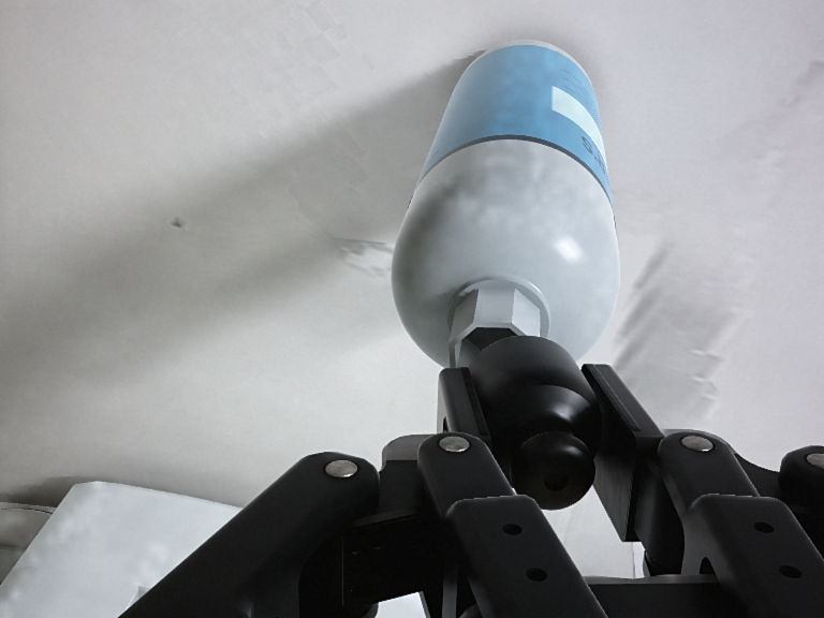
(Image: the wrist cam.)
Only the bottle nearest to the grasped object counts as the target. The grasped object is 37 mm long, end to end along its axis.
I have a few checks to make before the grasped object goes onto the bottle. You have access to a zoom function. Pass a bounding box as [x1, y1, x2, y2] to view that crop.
[330, 220, 660, 550]
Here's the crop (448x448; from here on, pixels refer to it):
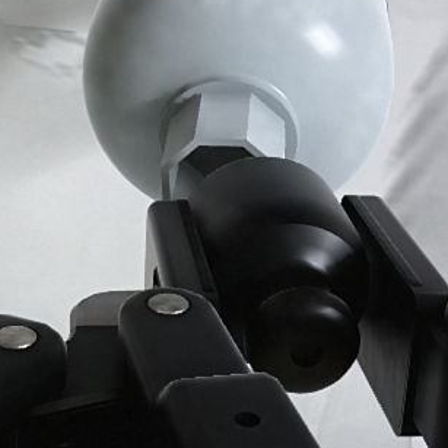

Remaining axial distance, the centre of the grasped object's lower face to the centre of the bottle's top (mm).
8.9 mm

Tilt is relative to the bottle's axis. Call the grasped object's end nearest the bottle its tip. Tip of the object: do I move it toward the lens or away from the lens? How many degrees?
Toward the lens, 11°

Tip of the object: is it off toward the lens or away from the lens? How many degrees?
Away from the lens, 11°

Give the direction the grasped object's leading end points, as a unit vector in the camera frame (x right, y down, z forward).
[-0.05, -0.36, 0.93]

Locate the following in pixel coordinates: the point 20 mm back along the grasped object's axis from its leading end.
[282, 290]

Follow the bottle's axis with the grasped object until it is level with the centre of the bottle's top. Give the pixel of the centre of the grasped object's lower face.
[259, 198]

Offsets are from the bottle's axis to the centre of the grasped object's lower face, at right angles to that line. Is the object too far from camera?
Yes

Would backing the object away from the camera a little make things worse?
Yes

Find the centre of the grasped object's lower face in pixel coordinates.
[257, 229]

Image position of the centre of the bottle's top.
[221, 189]
